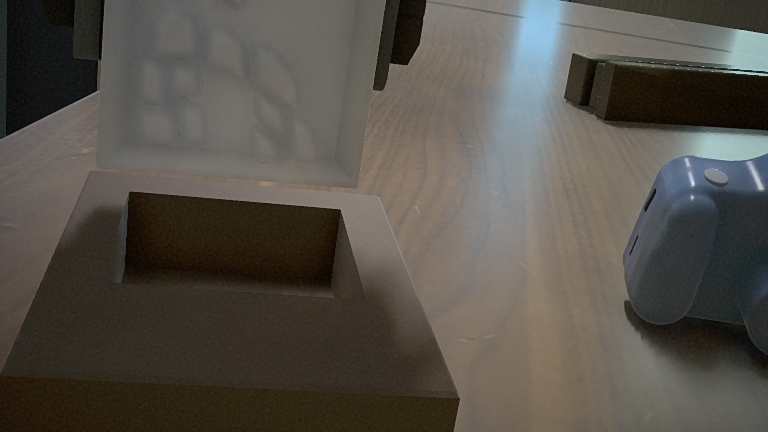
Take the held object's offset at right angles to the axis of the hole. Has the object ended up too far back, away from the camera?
Yes
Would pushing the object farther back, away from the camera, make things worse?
Yes
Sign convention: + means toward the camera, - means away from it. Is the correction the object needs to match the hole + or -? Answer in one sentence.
The correction is +.
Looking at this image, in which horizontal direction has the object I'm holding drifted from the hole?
To the left.
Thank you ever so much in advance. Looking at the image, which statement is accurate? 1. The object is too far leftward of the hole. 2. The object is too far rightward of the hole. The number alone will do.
1
